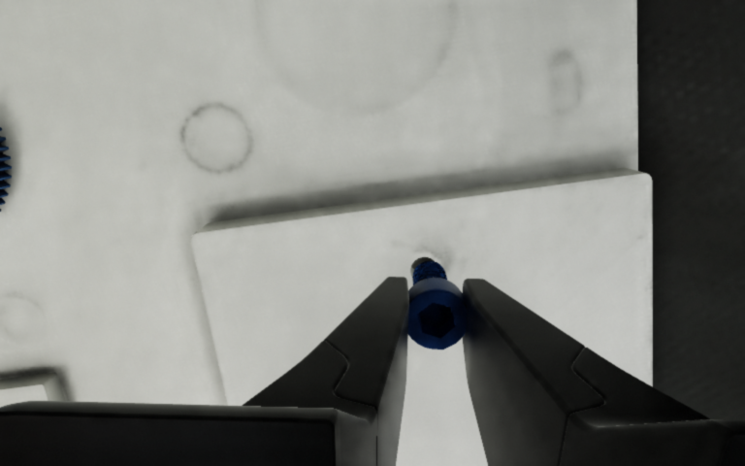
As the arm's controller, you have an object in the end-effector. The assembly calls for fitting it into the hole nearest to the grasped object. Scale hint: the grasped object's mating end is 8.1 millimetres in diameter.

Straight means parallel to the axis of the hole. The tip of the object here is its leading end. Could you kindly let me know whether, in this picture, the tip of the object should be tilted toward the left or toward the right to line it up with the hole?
The tip should be tilted toward the left.
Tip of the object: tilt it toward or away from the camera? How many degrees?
Toward, 2.2°
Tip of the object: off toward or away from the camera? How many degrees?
Away, 2.2°
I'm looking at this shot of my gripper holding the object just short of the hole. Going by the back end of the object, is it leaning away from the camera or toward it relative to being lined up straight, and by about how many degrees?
Toward the camera, 2.2°
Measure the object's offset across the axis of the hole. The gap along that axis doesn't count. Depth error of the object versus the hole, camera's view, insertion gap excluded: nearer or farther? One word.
nearer
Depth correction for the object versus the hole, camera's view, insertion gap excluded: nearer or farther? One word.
farther
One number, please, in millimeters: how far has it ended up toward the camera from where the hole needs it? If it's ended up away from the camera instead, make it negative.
+13.3 mm
